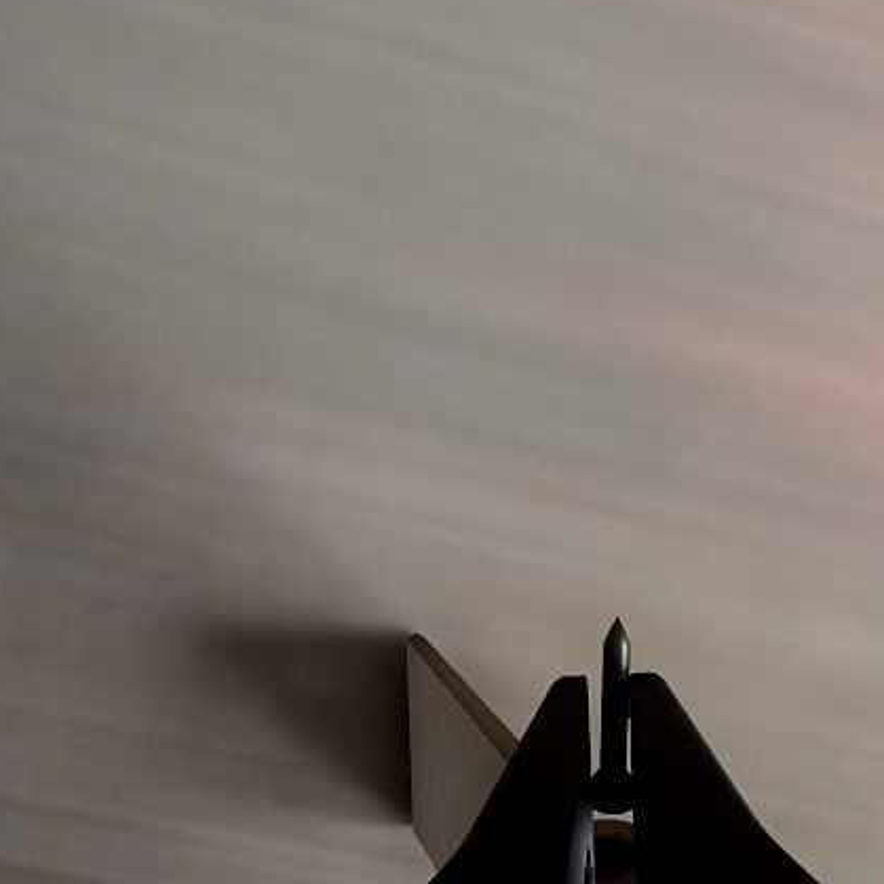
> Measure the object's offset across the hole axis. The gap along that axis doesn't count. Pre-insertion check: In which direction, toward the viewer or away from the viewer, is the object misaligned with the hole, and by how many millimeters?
Toward the viewer, 1.9 mm
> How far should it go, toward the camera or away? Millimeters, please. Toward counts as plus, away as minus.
-1.9 mm
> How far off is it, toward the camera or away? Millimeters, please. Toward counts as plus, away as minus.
+1.9 mm
